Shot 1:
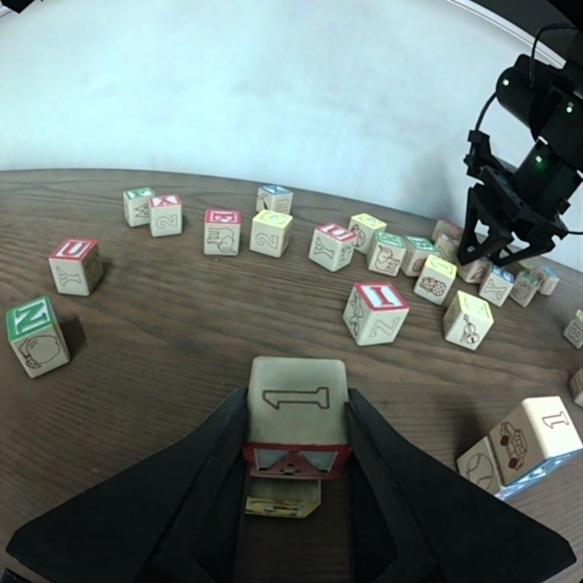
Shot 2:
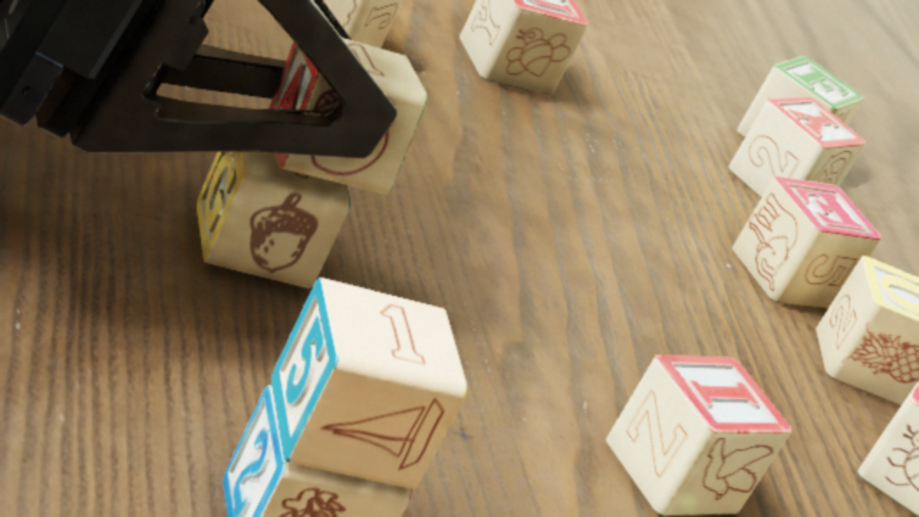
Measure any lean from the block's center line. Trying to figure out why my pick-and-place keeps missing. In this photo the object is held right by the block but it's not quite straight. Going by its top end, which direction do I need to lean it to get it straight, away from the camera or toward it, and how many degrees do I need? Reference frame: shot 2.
Toward the camera, 7°
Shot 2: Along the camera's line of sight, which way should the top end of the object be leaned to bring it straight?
Toward the camera
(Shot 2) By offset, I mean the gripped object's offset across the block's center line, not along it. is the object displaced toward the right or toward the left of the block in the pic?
toward the right
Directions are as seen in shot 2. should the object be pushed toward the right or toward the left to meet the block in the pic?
toward the left
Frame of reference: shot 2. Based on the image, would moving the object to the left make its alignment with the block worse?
No
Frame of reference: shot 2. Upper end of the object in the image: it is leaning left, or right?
left
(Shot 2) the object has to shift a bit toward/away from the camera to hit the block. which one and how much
away, 1.2 mm
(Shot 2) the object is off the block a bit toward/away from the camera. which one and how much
toward, 1.2 mm
